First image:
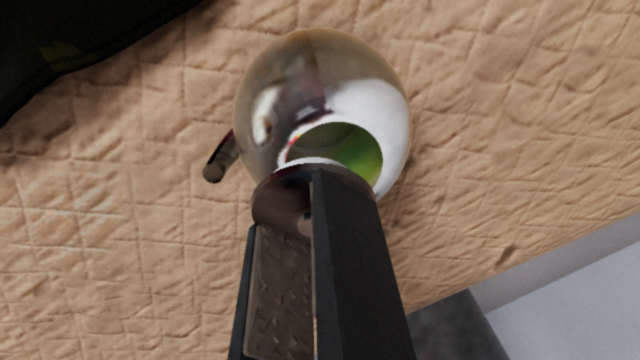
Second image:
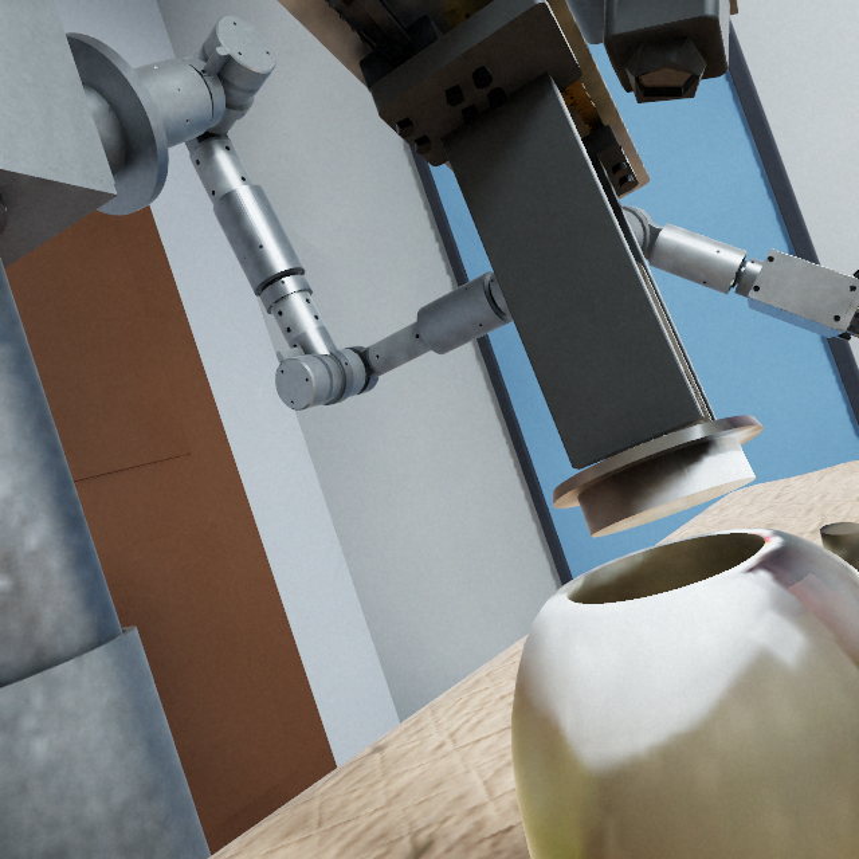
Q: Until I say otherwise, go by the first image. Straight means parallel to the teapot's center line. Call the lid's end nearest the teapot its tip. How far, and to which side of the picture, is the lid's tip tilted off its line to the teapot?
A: 7° to the right
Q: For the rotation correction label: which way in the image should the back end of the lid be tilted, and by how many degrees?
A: Right, 7°
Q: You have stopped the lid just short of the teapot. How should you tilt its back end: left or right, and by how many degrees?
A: Right, 7°
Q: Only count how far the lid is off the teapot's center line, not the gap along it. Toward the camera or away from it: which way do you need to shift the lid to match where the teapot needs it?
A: Toward
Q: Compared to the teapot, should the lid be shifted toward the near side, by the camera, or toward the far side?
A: Toward the near side, 2.8 mm.
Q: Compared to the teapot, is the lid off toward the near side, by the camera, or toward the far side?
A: Toward the far side, 2.8 mm.
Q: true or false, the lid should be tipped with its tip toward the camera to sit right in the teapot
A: false
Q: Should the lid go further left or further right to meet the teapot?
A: right
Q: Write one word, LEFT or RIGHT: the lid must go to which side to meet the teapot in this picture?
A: RIGHT
